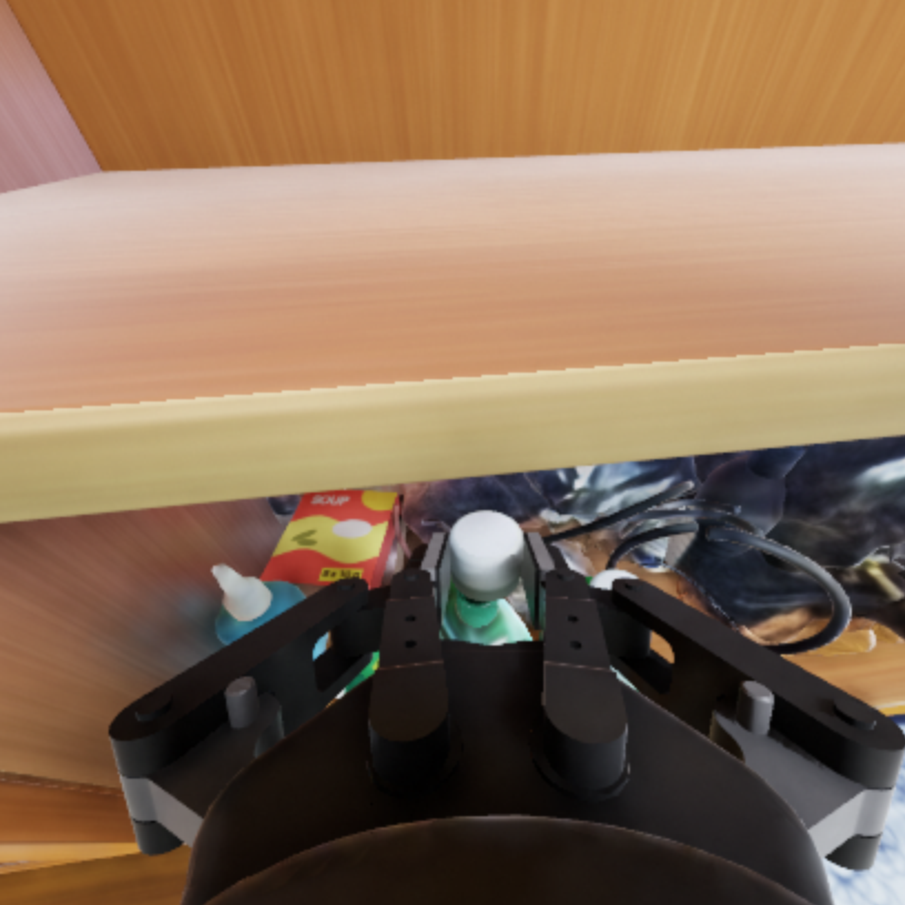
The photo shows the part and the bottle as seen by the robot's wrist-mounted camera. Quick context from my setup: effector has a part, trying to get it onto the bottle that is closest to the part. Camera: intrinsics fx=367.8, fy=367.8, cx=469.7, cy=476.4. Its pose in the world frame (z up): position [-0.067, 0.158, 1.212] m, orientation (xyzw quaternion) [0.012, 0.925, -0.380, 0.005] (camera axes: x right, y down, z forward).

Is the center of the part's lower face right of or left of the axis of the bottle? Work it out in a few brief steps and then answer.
Bottom at (485, 571), bottle at (477, 588)
Gap along the axis ≈ 29.2 mm
Pushed straight on, it lands at (485, 601)
Its miss has a component of 8.0 px right
Scale that way ≈ 1.97 px/mm
Offset = 8.0 / 1.97 = 4.1 mm
Final answer: Right
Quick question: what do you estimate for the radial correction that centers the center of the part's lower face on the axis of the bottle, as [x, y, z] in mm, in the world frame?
[3.7, -7.3, 0.0]
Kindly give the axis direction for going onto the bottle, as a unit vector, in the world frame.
[0.00, 0.00, -1.00]
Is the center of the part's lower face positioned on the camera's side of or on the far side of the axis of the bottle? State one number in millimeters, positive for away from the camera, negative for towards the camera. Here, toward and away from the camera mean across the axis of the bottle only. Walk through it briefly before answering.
Bottom at (485, 571), bottle at (477, 588)
Gap along the axis ≈ 29.2 mm
Pushed straight on, it lands at (485, 601)
Its miss has a component of 13.2 px towards the camera
Scale that way ≈ 1.85 px/mm
Offset = 13.2 / 1.85 = 7.1 mm
Final answer: -7.1
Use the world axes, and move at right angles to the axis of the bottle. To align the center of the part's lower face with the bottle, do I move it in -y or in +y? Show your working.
Move right ≈ -4.0 mm, along [-1.00, 0.04, 0.00]
Move away from the camera ≈ 7.2 mm, along [-0.04, -1.00, 0.00]
y: -4.0 × 0.04 + 7.2 × -1.0 = -7.4 mm
Final answer: -y
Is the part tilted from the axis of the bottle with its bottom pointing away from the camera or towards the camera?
Towards
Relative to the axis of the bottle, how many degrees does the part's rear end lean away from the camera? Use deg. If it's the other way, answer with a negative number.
8
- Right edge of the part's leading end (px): (520, 571)
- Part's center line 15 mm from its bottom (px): (486, 548)
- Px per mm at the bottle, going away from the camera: 1.8
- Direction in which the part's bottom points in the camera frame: [0.02, 0.79, 0.61]
